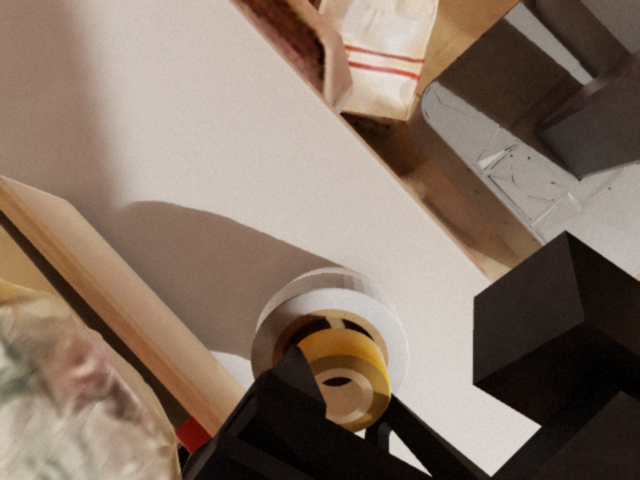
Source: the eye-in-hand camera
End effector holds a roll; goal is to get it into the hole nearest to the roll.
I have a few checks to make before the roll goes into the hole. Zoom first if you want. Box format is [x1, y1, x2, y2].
[220, 250, 440, 470]
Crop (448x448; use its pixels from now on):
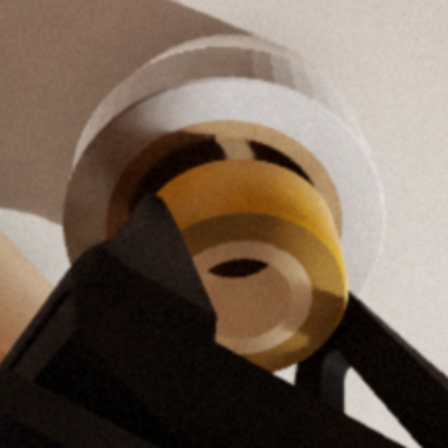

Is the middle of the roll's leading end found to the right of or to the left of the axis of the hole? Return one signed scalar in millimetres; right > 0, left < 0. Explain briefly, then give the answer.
Leading end at (235, 240), hole at (224, 227)
Gap along the axis ≈ 5.5 mm
Pushed straight in, it lands at (234, 227)
Its miss has a component of 9.8 px right
Scale that way ≈ 4.53 px/mm
Offset = 9.8 / 4.53 = 2.2 mm
Answer: +2.2

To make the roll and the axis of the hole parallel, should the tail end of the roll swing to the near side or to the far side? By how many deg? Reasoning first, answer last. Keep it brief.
If it were straight, the roll would be seen about 32° from end-on
It's seen about 38° from end-on
Its tail end leans 38 - 32 = 6° to the far side, so its leading end points to the near side
Answer: Near side, 6°

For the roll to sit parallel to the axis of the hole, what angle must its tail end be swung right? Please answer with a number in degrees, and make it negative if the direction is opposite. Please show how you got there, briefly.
Leading end at (235, 240)
10 mm back along its center line: (238, 271)
If it were straight, that would be at (237, 267)
The difference has a component of 0.9 px right
At about 4.86 px/mm, that's 0.9 / 4.86 = 0.2 mm
Its tail end leans asin(0.2 / 10) = 1° that way, so its leading end points left
Answer: -1

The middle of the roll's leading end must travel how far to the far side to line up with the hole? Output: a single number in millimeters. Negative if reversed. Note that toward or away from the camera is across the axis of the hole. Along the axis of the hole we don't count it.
0.0
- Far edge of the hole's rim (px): (230, 313)
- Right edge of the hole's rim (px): (324, 221)
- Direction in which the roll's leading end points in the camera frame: [-0.04, -0.39, 0.92]
